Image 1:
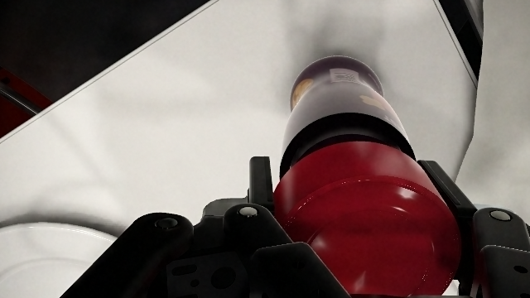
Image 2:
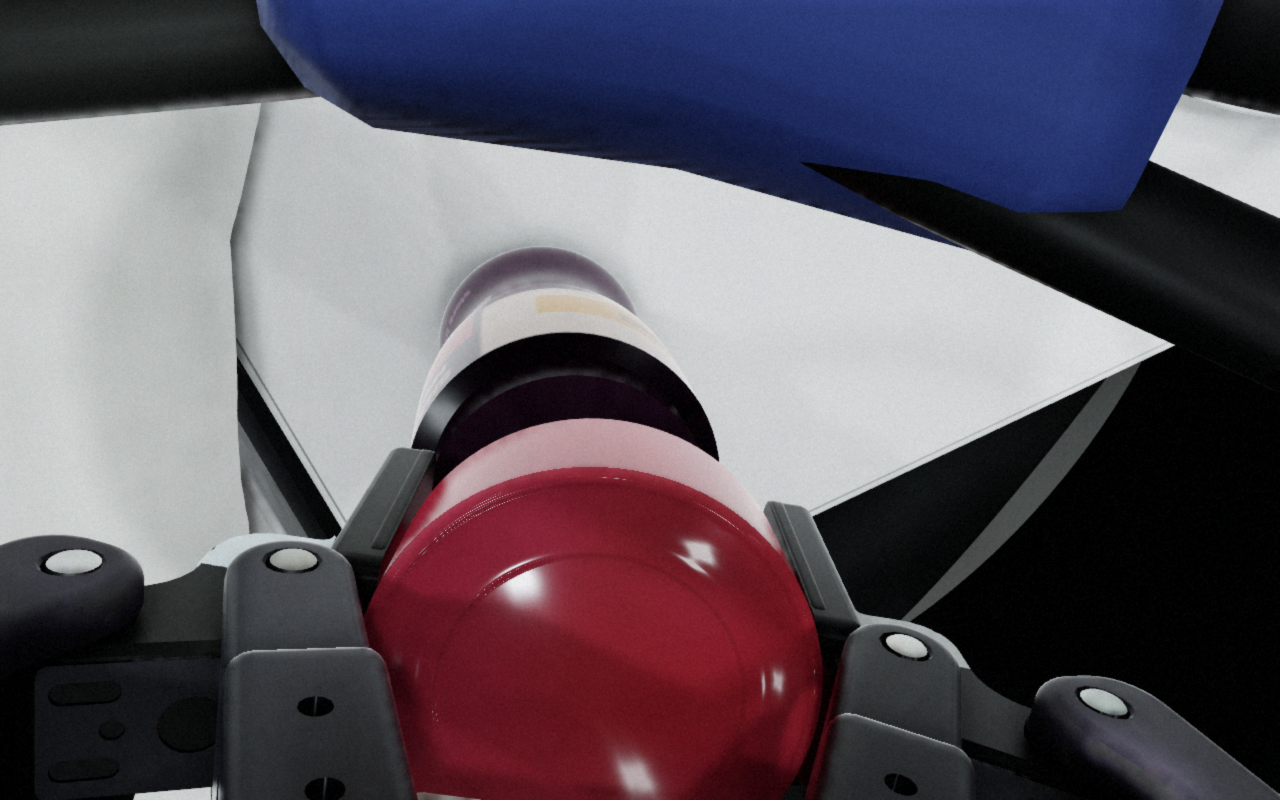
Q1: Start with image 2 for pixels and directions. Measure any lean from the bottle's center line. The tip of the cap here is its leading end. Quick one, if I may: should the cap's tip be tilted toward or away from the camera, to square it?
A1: Toward

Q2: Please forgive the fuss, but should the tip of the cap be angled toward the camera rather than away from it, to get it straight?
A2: Yes

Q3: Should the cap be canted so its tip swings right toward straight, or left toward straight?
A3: Left

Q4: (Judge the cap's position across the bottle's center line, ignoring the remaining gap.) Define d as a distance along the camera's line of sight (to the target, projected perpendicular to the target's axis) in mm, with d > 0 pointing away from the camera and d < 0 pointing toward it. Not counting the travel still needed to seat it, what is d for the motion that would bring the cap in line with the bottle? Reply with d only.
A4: -3.4

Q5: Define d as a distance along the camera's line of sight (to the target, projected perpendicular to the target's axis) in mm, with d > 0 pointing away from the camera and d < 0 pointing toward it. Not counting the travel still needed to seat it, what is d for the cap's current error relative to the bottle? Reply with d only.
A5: 3.4

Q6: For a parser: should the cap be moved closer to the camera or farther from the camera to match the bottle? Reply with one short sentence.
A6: It should be moved closer to the camera.
